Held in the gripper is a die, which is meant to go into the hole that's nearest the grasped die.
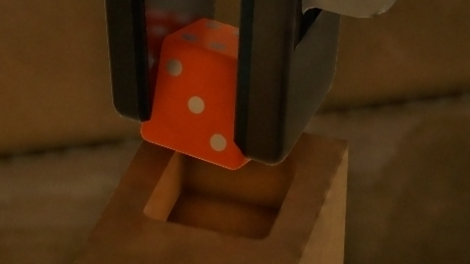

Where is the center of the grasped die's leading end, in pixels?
[207, 143]

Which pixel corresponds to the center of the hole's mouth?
[221, 188]

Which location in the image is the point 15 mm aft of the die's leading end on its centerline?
[228, 42]

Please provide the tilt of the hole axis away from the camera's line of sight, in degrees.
50°

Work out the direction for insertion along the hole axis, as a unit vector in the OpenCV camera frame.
[0.04, 0.82, 0.57]

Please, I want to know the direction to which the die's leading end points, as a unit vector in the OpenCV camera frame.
[-0.17, 0.94, 0.30]

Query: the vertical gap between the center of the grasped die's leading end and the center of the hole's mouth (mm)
4.1 mm

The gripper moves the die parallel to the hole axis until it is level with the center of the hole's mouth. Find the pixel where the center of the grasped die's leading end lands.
[208, 166]

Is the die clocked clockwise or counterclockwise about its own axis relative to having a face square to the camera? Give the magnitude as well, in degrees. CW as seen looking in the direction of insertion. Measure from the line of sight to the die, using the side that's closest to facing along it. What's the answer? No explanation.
Clockwise, 19°

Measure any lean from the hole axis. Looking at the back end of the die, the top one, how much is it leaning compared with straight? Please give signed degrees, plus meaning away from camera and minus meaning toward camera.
+17°

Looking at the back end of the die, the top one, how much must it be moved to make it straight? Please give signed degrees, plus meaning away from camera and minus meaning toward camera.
-17°

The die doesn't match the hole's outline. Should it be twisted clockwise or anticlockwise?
anticlockwise

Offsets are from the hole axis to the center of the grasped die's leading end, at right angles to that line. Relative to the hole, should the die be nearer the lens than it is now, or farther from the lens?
Nearer

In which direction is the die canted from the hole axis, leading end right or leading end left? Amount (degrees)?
Left, 11°

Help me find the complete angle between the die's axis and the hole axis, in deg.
21°
